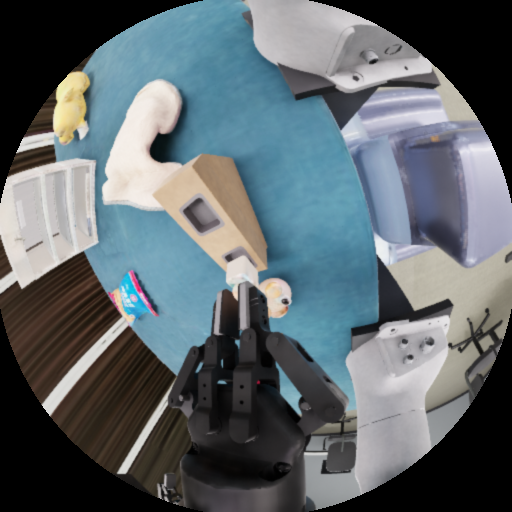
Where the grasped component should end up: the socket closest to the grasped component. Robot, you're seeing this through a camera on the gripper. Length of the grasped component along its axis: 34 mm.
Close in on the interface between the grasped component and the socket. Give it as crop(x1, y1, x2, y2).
crop(200, 200, 310, 310)
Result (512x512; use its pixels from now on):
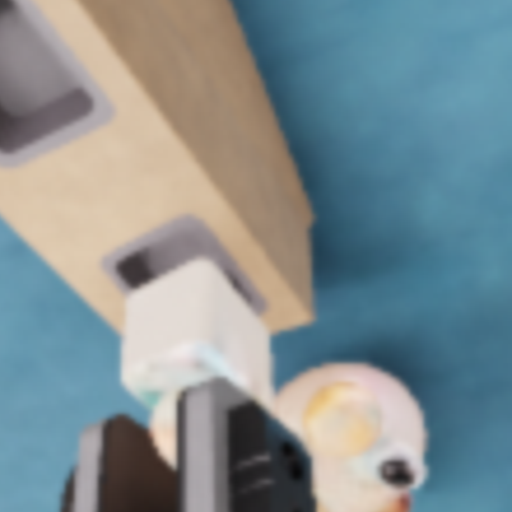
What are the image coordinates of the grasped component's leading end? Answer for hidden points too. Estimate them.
[196, 312]
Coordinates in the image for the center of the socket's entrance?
[180, 284]
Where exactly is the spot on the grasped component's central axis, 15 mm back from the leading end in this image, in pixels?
[193, 376]
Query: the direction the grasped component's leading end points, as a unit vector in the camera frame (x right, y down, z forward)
[-0.02, -0.75, 0.67]
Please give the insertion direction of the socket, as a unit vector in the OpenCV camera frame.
[-0.01, -0.76, 0.65]
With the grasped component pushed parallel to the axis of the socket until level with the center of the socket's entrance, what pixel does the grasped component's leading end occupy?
[200, 229]
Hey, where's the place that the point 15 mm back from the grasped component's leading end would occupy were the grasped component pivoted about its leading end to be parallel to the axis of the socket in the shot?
[193, 377]
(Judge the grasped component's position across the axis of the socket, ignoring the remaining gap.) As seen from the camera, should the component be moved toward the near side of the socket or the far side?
far
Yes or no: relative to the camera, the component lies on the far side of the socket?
No
